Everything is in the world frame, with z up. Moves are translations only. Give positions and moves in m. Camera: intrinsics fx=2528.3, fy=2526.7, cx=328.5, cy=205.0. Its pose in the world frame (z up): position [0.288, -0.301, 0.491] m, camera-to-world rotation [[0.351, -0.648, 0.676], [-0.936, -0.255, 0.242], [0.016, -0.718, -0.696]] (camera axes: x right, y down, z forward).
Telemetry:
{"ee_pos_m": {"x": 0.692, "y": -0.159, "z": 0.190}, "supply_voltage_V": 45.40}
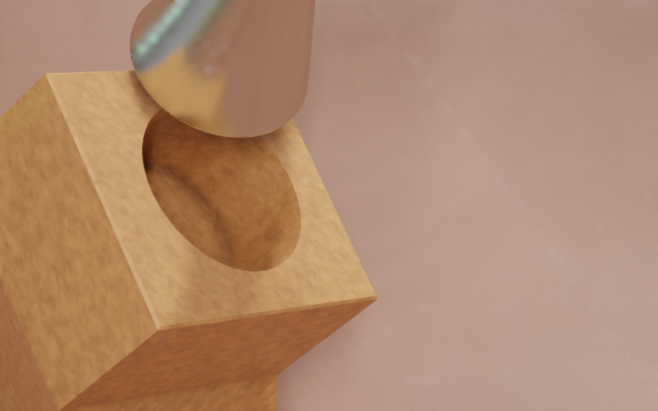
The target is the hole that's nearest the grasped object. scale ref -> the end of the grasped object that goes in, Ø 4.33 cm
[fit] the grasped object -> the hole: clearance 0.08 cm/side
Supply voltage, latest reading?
45.40 V
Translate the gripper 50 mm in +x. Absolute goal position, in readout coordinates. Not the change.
{"x": 0.742, "y": -0.159, "z": 0.190}
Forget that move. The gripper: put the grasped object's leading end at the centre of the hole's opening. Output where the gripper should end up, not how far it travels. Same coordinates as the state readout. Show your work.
Now at {"x": 0.692, "y": -0.159, "z": 0.190}
Move by {"x": -0.023, "y": -0.010, "z": -0.015}
x: 0.692 - 0.023 = 0.669
y: -0.159 - 0.010 = -0.169
z: 0.190 - 0.015 = 0.175
So: {"x": 0.669, "y": -0.169, "z": 0.175}
